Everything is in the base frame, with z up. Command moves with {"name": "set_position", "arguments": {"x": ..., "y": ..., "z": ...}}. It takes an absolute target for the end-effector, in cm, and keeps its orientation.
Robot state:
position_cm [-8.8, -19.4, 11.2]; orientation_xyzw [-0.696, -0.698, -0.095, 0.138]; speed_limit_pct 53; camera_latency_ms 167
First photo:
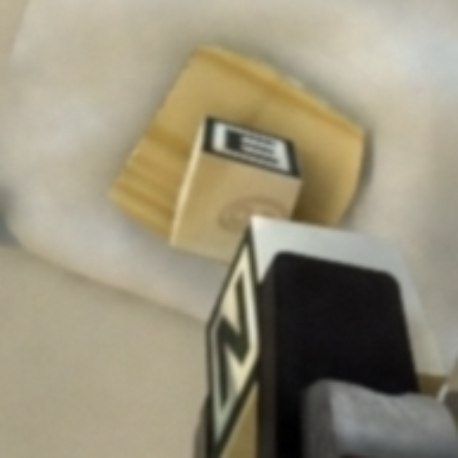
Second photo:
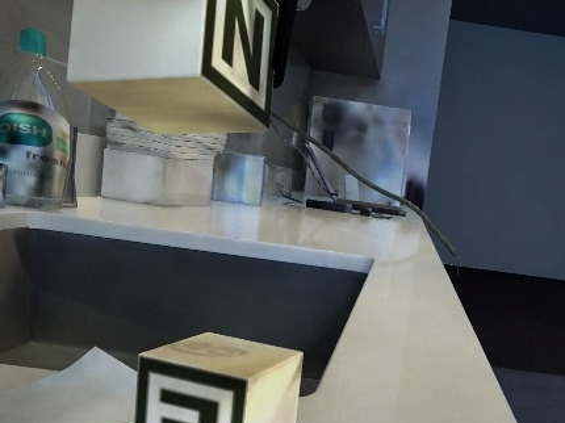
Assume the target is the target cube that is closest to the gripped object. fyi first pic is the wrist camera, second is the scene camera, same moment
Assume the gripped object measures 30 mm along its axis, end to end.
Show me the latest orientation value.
[-0.696, -0.698, -0.095, 0.138]
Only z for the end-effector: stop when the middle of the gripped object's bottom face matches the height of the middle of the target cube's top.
{"name": "set_position", "arguments": {"x": -8.8, "y": -19.4, "z": 5.7}}
